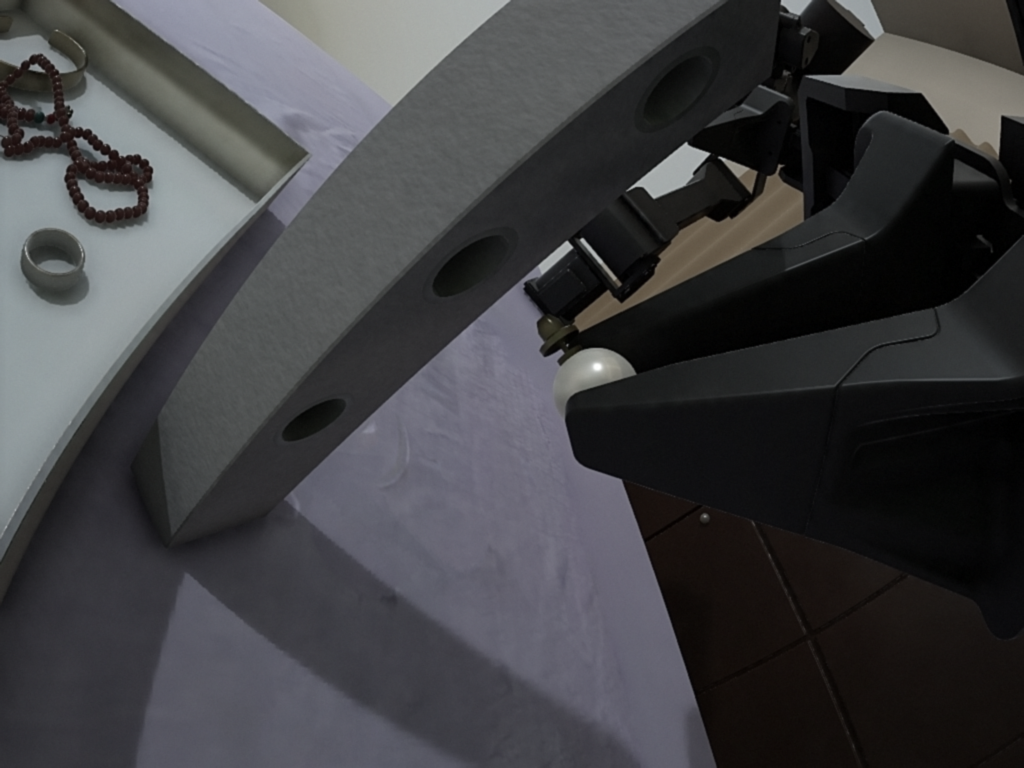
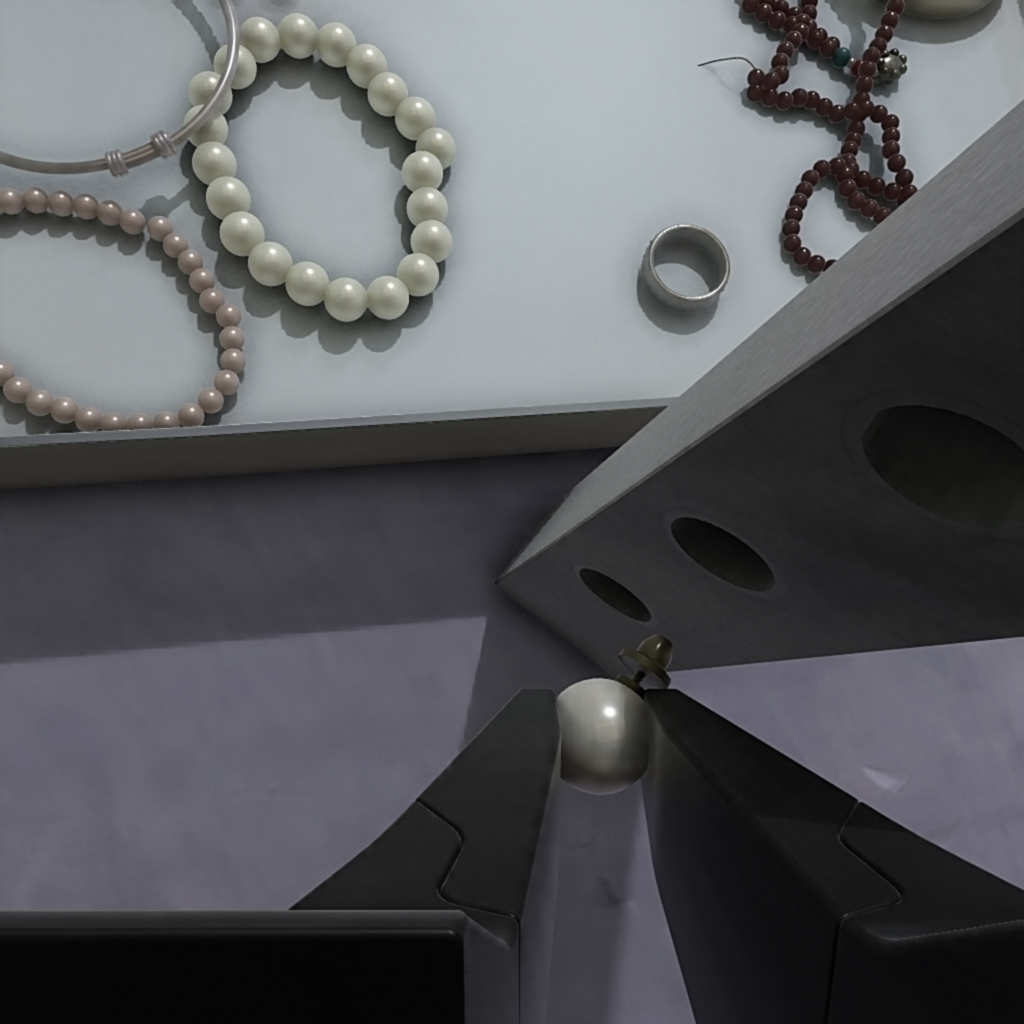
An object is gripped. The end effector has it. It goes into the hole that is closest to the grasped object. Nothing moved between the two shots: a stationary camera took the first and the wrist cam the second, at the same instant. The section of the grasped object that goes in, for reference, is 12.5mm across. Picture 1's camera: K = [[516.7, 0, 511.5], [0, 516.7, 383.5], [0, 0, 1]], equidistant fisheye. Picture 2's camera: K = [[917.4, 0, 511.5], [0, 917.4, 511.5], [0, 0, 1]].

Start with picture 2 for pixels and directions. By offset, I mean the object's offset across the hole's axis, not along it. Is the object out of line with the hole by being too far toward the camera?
Yes
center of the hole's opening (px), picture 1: [471, 267]
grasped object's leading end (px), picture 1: [542, 317]
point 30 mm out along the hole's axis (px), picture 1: [580, 415]
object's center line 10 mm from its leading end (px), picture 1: [580, 370]
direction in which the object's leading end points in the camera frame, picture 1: [-0.56, -0.80, 0.19]
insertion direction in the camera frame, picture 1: [-0.57, -0.80, 0.18]
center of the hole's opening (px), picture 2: [721, 555]
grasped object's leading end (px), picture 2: [665, 638]
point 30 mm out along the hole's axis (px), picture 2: [591, 749]
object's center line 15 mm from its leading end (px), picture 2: [594, 742]
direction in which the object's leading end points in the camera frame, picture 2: [0.59, -0.76, 0.28]
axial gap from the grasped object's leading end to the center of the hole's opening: 15 mm
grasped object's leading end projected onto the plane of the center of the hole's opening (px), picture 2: [729, 543]
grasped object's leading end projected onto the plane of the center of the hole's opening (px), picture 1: [488, 247]
